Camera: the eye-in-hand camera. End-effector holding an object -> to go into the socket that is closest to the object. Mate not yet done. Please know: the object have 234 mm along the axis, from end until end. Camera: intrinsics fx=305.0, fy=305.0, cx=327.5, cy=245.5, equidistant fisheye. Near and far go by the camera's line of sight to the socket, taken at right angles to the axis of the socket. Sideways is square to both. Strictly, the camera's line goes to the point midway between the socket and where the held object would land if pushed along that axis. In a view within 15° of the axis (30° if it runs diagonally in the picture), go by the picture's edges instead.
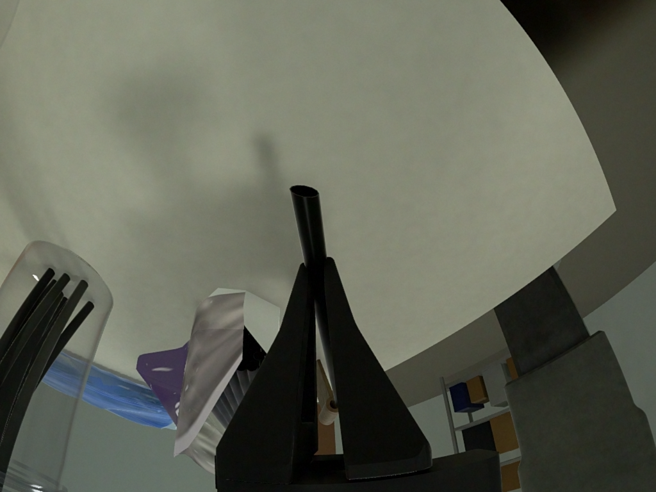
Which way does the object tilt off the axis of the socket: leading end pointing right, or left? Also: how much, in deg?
Right, 10 degrees

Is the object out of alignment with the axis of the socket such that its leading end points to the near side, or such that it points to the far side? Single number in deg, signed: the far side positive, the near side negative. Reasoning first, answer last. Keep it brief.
Leading end at (340, 403)
50 mm back along its center line: (337, 387)
If it were straight, that would be at (351, 386)
The difference has a component of 7.5 px to the near side
At about 1.16 px/mm, that's 7.5 / 1.16 = 6.5 mm
Its tail end leans asin(6.5 / 50) = 7° that way, so its leading end points to the far side
Answer: 7

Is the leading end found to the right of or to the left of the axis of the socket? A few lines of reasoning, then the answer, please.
Leading end at (340, 403), socket at (335, 403)
Gap along the axis ≈ 8.0 mm
Pushed straight in, it lands at (338, 405)
Its miss has a component of 3.9 px right
Scale that way ≈ 1.04 px/mm
Offset = 3.9 / 1.04 = 3.8 mm
Answer: Right

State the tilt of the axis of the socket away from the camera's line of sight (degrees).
18 degrees

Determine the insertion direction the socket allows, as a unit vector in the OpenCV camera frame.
[-0.14, 0.71, 0.69]

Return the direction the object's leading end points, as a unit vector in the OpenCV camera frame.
[0.08, 0.70, 0.71]
